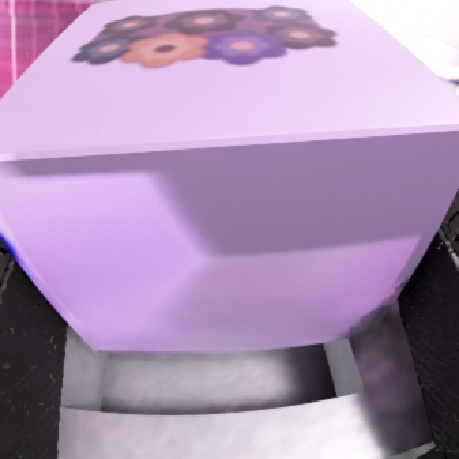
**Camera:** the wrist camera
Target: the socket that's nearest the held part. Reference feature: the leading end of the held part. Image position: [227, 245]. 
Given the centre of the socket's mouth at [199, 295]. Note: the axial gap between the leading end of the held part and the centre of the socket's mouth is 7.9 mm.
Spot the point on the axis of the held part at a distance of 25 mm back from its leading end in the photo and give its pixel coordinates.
[221, 181]

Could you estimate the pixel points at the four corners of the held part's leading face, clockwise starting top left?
[128, 175], [317, 162], [374, 334], [95, 353]

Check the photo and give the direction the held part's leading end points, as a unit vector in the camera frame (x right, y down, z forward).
[0.02, 0.79, 0.61]

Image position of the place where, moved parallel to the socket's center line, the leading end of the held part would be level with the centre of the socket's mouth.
[229, 263]

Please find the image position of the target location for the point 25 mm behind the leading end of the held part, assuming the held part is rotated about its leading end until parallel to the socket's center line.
[218, 172]

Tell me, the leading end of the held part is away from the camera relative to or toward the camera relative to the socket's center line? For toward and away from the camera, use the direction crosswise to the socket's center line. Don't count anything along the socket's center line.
Away

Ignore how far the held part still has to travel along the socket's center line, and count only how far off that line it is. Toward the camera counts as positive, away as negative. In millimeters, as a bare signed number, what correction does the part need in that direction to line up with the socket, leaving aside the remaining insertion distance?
9.9

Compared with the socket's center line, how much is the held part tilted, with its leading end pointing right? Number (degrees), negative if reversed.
0

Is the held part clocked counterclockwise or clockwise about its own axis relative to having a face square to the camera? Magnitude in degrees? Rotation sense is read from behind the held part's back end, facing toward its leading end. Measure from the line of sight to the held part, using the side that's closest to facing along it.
2 degrees clockwise

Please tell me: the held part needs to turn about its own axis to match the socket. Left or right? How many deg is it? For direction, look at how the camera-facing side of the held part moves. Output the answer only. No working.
1 degree right

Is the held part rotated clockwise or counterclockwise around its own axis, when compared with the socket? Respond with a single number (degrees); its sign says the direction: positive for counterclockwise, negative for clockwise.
-1

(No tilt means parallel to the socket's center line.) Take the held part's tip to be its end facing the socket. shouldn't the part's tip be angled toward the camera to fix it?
yes
